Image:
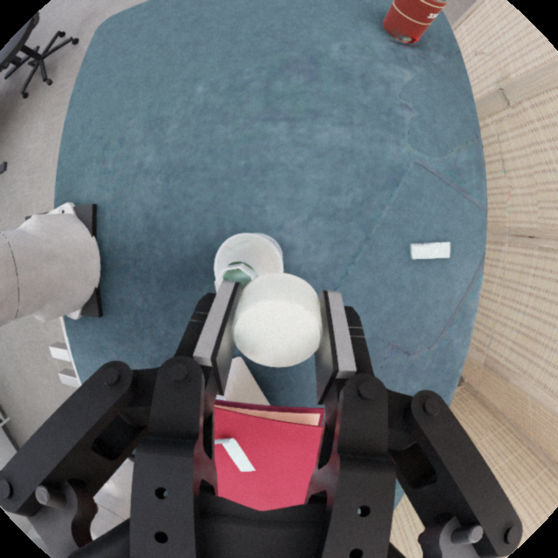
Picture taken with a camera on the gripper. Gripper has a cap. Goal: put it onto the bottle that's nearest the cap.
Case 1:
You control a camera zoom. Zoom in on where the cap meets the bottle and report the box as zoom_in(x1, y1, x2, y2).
zoom_in(130, 220, 340, 430)
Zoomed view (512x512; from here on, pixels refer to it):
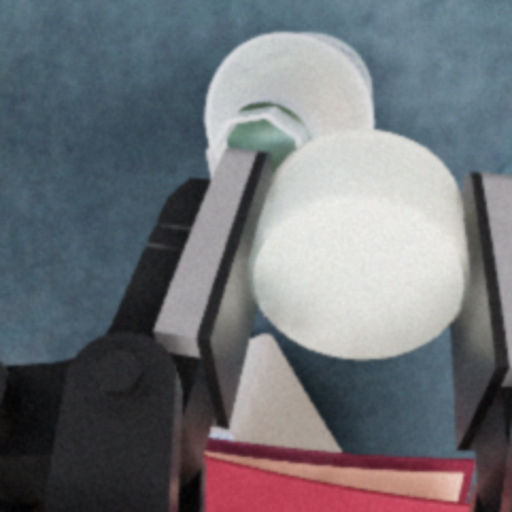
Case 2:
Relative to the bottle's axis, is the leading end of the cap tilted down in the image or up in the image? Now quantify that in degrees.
Up, 18 deg
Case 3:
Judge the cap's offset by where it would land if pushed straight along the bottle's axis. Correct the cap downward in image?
Yes
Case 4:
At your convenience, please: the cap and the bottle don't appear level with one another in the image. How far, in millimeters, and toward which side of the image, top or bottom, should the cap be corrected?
Toward the bottom, 3.2 mm
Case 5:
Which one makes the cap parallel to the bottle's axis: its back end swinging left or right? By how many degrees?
Right, 2 deg
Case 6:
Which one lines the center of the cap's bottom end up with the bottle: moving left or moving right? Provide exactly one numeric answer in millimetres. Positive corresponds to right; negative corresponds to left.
-27.4
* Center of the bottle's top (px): [255, 164]
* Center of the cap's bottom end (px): [363, 218]
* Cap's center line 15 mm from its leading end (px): [358, 280]
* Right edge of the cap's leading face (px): [462, 219]
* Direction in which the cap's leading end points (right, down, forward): [0.04, -0.48, 0.88]
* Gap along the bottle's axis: 53.6 mm
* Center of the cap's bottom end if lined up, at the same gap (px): [196, 234]
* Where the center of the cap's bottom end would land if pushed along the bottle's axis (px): [366, 151]
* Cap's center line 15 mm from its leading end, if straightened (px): [361, 251]
